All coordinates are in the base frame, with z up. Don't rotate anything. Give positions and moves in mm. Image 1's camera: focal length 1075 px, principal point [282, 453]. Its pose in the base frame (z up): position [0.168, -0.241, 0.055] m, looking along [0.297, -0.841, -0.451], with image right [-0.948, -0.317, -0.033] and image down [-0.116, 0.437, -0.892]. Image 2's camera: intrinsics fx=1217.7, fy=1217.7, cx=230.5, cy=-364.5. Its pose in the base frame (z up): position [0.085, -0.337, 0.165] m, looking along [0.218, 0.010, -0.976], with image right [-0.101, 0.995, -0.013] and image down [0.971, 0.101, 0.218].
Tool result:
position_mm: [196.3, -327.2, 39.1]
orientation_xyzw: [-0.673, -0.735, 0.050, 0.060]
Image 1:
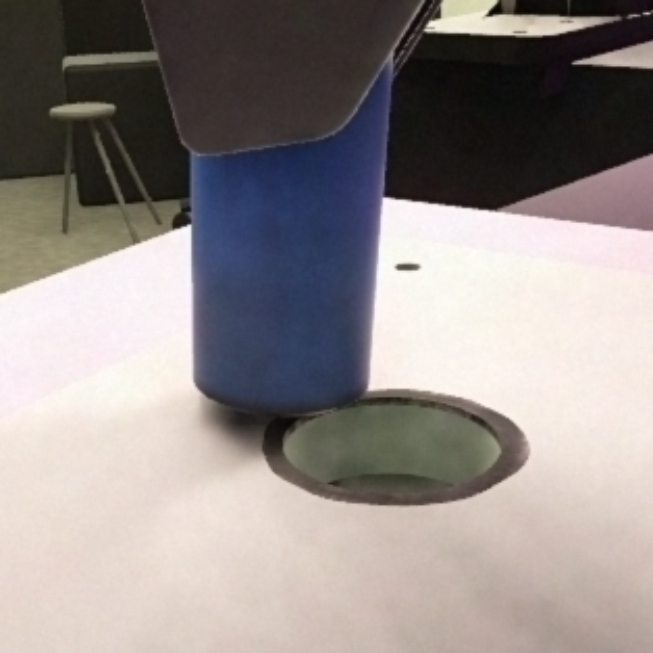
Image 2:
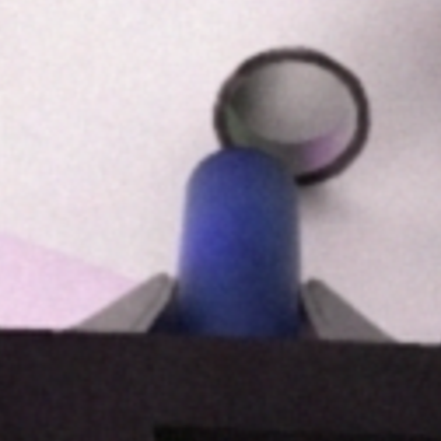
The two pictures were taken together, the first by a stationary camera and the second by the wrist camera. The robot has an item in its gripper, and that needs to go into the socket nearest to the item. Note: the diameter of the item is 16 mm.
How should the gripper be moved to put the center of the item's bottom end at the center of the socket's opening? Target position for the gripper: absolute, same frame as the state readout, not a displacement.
[184.7, -321.5, 37.4]
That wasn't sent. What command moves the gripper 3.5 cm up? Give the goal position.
[196.3, -327.2, 74.1]
